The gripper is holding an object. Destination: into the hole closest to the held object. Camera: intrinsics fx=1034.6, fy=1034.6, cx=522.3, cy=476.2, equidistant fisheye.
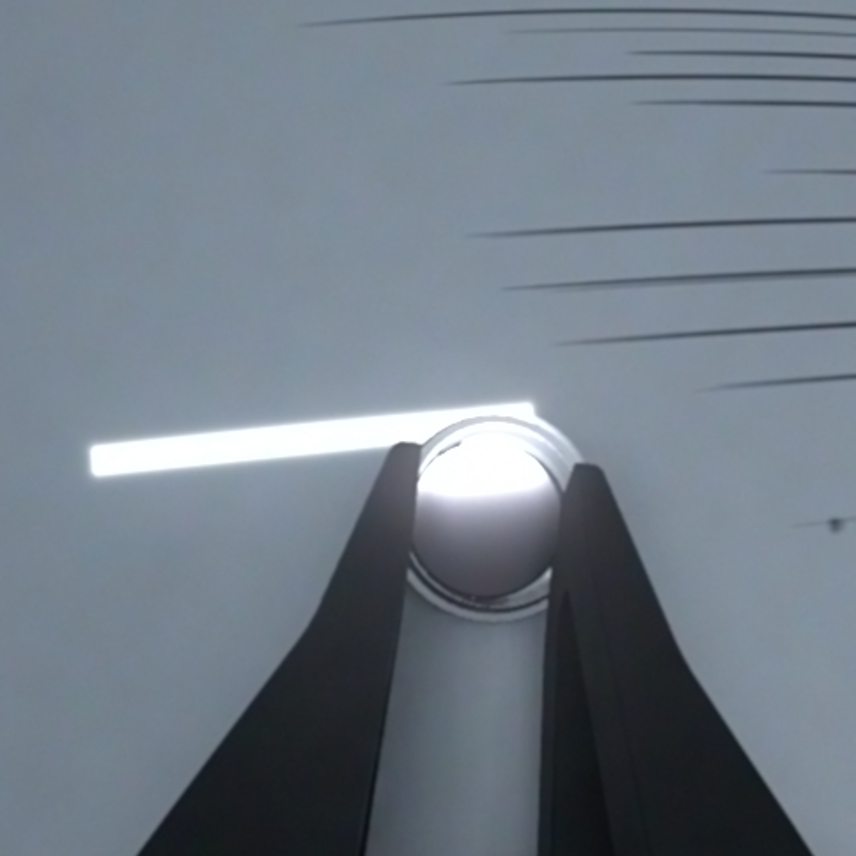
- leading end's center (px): [484, 521]
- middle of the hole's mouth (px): [497, 510]
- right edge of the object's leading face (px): [560, 522]
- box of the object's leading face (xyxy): [406, 444, 560, 599]
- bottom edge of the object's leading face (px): [484, 599]
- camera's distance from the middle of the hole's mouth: 13.6 cm
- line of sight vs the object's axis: 7°
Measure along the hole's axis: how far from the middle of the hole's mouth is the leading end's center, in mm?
Unclear when looking along the axis: roughly 0 to 15 mm. A look from the side would help.
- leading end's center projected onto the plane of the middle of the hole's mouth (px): [482, 522]
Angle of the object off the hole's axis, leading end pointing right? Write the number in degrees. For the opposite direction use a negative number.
0
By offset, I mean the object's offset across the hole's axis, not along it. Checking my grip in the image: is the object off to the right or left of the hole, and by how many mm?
Left, 2 mm
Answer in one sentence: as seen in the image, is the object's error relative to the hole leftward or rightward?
Its error is leftward.
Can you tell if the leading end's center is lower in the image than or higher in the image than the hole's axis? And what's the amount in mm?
2 mm lower
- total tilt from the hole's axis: 1°
